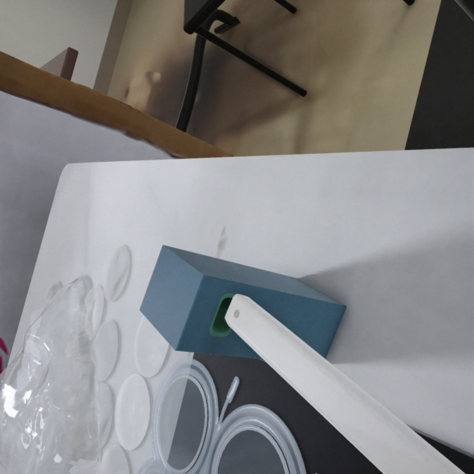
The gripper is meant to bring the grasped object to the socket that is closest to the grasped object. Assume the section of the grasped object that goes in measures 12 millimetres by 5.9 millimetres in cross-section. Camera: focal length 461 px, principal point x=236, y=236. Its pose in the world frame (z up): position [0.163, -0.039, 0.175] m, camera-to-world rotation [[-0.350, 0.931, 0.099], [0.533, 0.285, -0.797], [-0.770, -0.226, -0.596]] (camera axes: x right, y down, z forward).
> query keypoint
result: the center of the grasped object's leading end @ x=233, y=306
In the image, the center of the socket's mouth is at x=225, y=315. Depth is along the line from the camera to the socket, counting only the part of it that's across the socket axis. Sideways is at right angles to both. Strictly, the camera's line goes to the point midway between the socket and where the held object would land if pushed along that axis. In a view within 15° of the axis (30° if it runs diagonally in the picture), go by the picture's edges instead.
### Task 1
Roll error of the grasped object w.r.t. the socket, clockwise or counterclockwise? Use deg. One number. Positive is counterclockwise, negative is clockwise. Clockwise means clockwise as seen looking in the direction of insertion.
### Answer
-2
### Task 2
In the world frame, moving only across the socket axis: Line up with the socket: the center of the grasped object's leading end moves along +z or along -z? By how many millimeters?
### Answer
-z, 5.7 mm
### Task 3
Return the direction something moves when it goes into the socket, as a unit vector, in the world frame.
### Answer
[0.00, -1.00, 0.00]
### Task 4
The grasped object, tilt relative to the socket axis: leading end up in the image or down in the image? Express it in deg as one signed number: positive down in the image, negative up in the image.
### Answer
-2
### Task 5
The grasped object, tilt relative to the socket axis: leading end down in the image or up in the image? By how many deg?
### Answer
up, 2°
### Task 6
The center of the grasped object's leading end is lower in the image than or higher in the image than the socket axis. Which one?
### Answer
higher
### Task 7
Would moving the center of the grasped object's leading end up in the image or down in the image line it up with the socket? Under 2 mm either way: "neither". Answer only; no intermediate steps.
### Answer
down
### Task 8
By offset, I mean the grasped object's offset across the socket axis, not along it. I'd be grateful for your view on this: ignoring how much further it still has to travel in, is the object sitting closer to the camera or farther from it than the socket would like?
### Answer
closer
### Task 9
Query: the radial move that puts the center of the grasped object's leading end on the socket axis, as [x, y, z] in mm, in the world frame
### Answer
[6.9, 0.0, -5.7]
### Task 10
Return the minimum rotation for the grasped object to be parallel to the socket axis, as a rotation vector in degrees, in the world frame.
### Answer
[-1, 0, 2]
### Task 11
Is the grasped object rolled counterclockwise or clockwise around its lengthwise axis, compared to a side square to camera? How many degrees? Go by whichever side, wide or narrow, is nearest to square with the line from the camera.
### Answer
counterclockwise, 22°
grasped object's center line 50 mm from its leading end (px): x=324, y=386
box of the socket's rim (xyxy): [212, 297, 238, 332]
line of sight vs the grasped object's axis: 41°
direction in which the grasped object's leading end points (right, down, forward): [-0.50, -0.31, 0.81]
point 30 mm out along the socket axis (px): x=272, y=353
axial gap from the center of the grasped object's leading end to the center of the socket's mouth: 9.1 mm
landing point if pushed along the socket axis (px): x=220, y=296
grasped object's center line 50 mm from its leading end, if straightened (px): x=329, y=380
